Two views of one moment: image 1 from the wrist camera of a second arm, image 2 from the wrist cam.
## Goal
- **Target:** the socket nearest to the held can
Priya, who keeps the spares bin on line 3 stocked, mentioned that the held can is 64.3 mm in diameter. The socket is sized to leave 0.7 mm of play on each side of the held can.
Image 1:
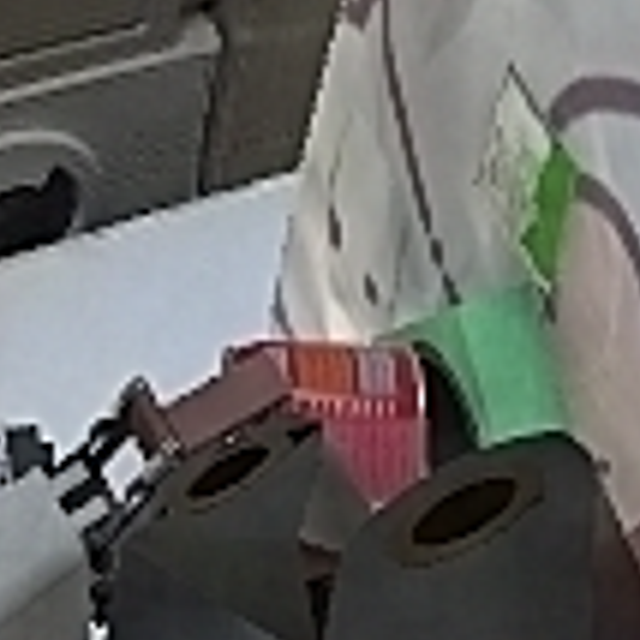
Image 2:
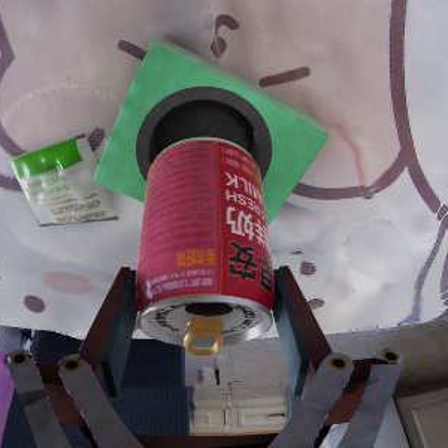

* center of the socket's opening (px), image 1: (444, 436)
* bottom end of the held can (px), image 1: (411, 425)
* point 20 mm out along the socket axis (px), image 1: (408, 451)
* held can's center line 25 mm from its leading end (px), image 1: (360, 425)
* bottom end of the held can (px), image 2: (204, 178)
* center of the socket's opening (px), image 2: (203, 153)
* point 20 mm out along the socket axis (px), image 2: (204, 167)
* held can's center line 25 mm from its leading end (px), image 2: (204, 212)
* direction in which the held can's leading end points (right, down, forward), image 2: [-0.01, -0.78, 0.62]
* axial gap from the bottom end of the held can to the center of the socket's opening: 12.6 mm
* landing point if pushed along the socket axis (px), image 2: (204, 168)
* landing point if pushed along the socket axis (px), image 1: (434, 415)

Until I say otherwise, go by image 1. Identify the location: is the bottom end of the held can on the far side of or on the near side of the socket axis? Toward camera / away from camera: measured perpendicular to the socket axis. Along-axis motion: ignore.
far side

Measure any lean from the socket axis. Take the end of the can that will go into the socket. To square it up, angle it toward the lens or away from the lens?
Away from the lens

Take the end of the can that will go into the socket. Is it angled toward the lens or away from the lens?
Toward the lens

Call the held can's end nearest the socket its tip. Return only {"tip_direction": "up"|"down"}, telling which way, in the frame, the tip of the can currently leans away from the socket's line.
{"tip_direction": "down"}

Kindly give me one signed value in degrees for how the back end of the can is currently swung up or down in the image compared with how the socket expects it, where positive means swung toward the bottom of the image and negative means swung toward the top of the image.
-18.6°
